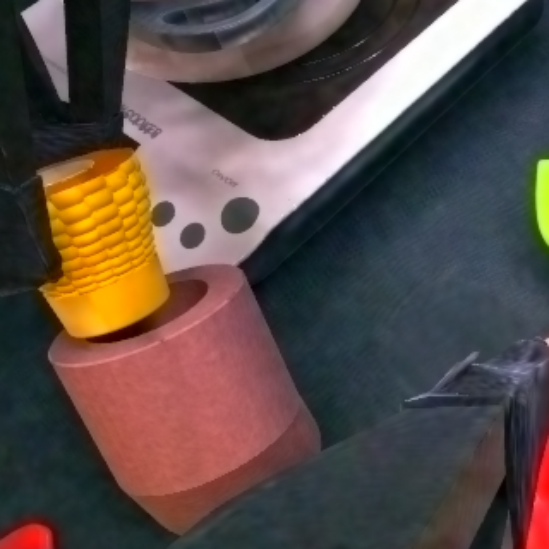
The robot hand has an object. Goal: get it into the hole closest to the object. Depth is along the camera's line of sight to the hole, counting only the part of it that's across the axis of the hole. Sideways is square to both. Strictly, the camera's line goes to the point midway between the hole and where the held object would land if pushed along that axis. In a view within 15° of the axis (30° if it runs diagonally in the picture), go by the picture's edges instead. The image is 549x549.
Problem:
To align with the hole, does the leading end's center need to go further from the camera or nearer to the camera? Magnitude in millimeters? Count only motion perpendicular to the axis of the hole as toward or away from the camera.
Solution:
Further, 2 mm

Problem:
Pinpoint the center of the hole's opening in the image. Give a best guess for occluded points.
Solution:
[148, 310]

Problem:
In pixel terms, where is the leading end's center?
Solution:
[120, 312]

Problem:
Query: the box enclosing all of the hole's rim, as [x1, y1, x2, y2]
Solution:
[85, 279, 208, 343]

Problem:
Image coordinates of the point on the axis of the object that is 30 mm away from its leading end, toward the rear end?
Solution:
[71, 209]

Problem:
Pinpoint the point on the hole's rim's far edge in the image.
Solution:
[139, 294]

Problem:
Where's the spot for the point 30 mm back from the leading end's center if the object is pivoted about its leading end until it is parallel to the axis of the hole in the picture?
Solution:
[68, 210]

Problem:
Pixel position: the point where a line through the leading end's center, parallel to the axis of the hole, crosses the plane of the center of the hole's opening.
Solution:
[125, 322]

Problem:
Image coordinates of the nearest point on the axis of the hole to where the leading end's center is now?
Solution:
[143, 300]
